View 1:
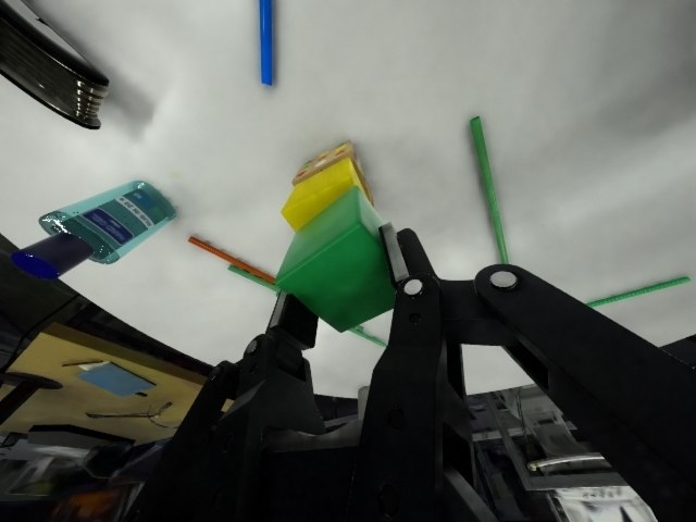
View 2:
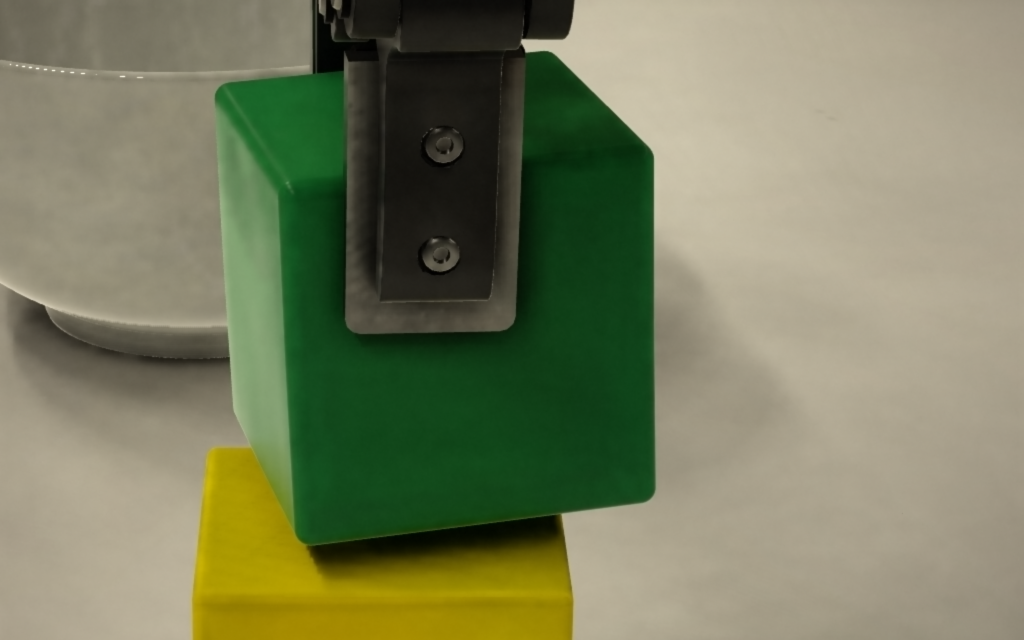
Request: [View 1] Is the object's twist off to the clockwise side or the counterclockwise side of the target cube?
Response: counterclockwise

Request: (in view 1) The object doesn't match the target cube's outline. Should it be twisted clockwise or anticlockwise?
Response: clockwise

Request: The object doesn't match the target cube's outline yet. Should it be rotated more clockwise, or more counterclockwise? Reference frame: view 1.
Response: It should be rotated more clockwise.

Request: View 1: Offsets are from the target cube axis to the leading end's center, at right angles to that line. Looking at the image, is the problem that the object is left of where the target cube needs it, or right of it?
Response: It's right of it.

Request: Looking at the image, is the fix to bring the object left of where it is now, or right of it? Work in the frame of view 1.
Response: The fix is to bring it left.

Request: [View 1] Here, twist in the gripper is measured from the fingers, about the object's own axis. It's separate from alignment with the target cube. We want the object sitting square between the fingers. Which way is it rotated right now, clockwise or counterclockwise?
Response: Right now it's rotated counterclockwise, by 7°.

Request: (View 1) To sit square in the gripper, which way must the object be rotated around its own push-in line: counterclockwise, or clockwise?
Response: It must be rotated clockwise, by 7 degrees.

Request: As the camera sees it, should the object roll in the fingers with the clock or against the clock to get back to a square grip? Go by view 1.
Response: with the clock

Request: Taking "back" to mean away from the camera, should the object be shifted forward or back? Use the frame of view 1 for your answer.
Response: forward

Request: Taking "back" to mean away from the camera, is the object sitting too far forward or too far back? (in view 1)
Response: too far back

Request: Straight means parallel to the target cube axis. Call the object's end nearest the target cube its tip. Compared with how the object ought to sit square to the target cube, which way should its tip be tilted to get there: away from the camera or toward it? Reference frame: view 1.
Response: Toward it

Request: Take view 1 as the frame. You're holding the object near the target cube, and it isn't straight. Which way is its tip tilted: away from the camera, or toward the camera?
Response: away
